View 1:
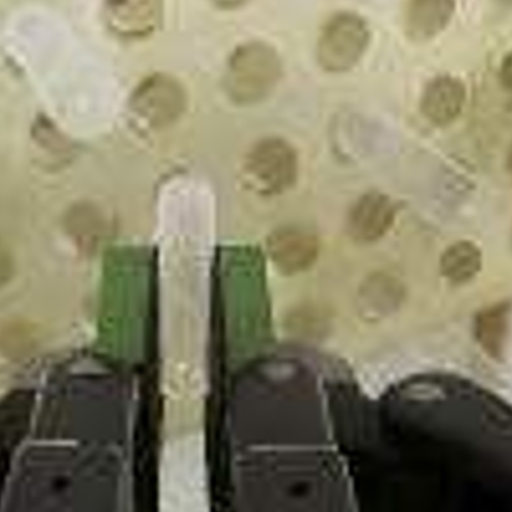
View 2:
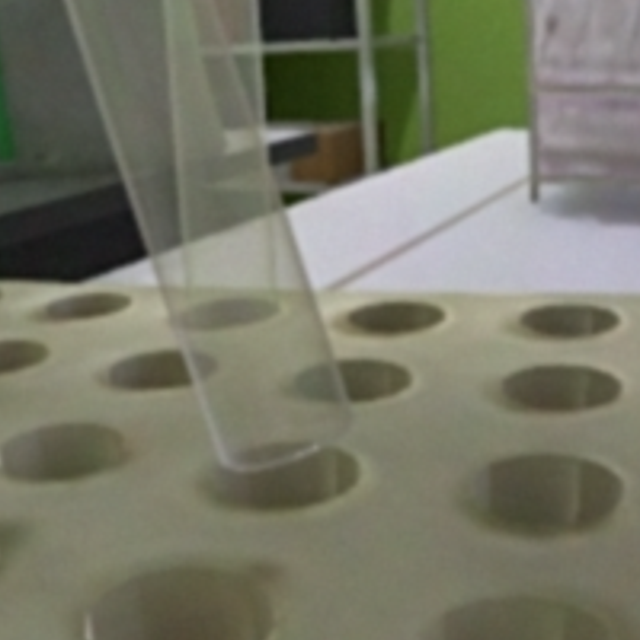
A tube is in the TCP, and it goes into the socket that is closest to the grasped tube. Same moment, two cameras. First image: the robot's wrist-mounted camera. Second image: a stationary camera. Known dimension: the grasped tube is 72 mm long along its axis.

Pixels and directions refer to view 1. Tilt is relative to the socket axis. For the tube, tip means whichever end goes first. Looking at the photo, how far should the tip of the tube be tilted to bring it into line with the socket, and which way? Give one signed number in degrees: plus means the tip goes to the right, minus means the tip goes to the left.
-18°

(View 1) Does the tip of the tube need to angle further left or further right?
Further left
